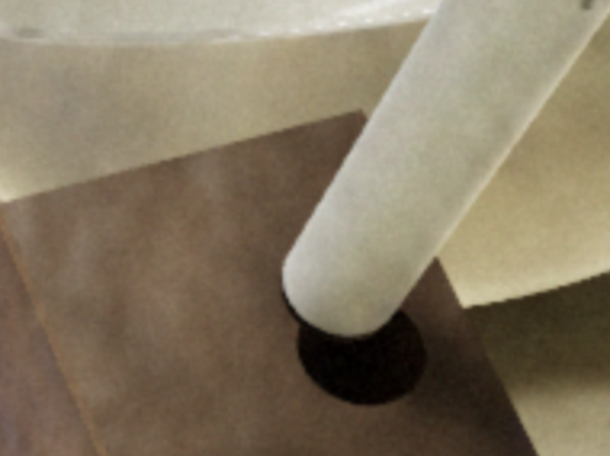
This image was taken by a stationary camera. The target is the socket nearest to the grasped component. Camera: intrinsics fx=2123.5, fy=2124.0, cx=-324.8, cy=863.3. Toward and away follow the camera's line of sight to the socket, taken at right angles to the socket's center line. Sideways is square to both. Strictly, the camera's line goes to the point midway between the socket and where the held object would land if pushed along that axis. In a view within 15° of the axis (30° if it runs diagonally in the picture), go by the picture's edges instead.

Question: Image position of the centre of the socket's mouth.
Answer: (361, 348)

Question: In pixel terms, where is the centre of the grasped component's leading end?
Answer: (334, 294)

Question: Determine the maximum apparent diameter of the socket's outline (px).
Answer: 132 px

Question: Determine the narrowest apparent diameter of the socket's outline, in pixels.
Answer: 109 px

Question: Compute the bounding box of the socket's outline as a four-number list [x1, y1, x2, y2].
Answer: [296, 293, 425, 405]

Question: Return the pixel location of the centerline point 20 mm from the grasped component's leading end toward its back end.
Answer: (454, 110)

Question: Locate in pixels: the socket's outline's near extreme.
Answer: (332, 396)

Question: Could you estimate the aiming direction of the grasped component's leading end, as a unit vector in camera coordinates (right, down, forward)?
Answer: [-0.06, 0.29, 0.95]

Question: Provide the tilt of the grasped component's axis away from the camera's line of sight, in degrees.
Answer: 38°

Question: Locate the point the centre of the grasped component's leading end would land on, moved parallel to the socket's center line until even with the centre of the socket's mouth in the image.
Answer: (324, 311)

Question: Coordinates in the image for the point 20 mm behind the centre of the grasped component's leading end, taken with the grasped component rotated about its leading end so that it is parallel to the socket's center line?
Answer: (445, 102)

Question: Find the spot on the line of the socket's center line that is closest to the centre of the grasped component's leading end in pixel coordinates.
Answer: (371, 332)

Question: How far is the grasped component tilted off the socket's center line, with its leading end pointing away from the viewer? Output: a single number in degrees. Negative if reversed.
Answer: 1

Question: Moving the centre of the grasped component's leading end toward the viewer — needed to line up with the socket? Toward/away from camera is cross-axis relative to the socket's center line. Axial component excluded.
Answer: Yes

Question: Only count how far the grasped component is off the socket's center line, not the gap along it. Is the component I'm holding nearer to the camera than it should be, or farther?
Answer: It's farther than it should be.

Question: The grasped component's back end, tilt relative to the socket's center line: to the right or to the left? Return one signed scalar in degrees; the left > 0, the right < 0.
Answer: -2

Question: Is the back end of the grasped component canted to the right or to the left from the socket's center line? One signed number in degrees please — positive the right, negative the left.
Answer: 2
